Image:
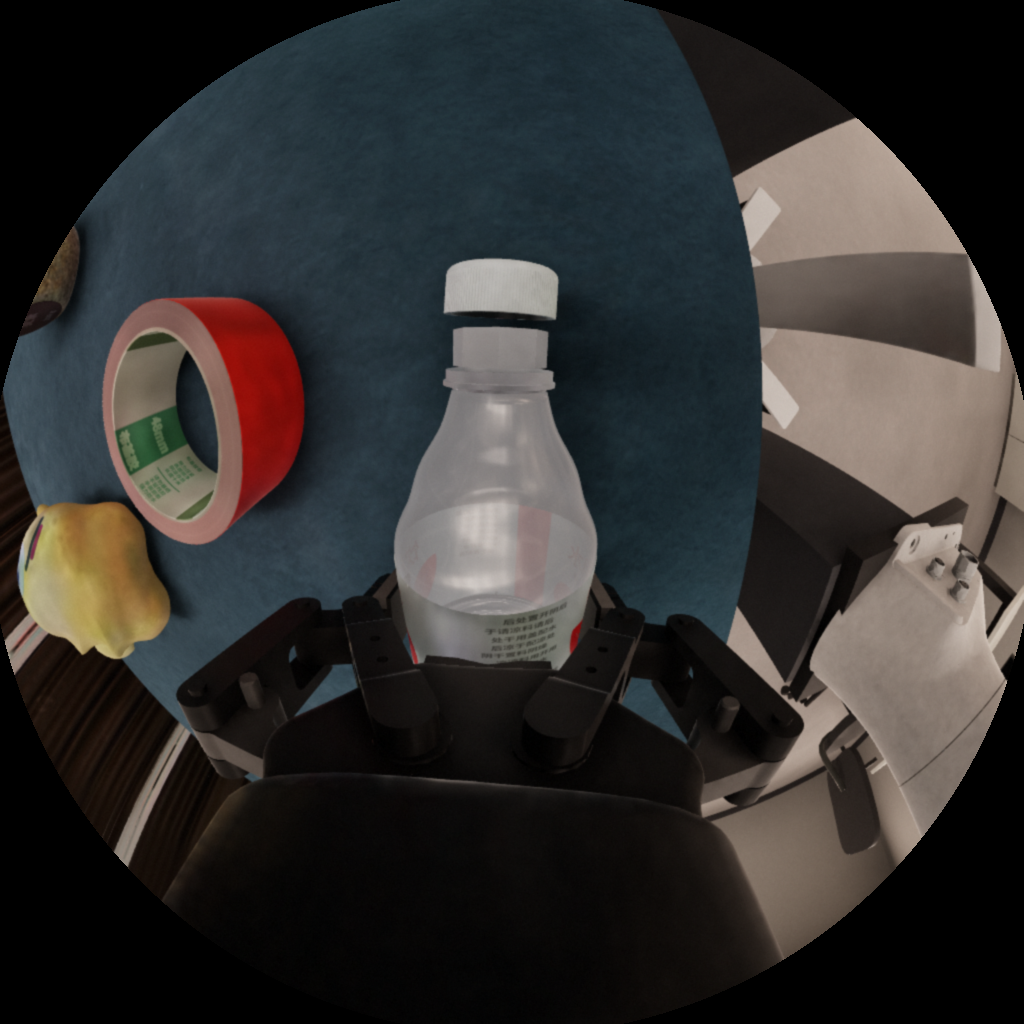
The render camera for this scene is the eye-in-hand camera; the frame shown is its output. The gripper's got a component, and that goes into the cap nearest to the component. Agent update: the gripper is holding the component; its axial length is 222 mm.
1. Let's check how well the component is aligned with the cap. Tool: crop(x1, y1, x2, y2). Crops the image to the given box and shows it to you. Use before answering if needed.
crop(280, 240, 660, 620)
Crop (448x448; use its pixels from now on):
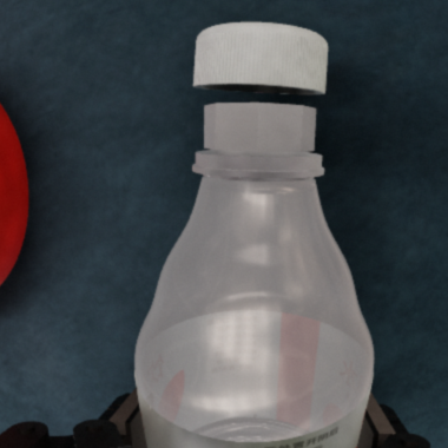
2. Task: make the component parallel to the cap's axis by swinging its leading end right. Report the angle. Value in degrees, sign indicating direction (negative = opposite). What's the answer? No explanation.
+1
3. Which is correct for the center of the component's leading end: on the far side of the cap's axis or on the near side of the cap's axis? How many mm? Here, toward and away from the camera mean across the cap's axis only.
Hard to tell from this view: somewhere between 16.0 mm to the near side and 4.0 mm to the far side. A closer look or another angle would help.
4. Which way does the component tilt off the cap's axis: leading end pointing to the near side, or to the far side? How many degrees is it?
Far side, 1°
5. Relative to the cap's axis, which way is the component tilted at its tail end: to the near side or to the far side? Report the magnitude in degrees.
Near side, 1°
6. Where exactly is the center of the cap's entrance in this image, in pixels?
(259, 88)
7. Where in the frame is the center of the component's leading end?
(260, 105)
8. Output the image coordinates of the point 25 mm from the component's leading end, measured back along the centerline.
(257, 205)
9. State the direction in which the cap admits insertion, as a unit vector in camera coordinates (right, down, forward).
[0.06, -0.89, -0.46]
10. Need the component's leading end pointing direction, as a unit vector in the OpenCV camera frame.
[0.04, -0.90, -0.44]
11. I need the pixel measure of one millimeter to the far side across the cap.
0.2
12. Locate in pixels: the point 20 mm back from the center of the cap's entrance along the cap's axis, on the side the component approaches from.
(254, 167)
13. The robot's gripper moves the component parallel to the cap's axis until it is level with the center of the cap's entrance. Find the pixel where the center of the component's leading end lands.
(261, 88)
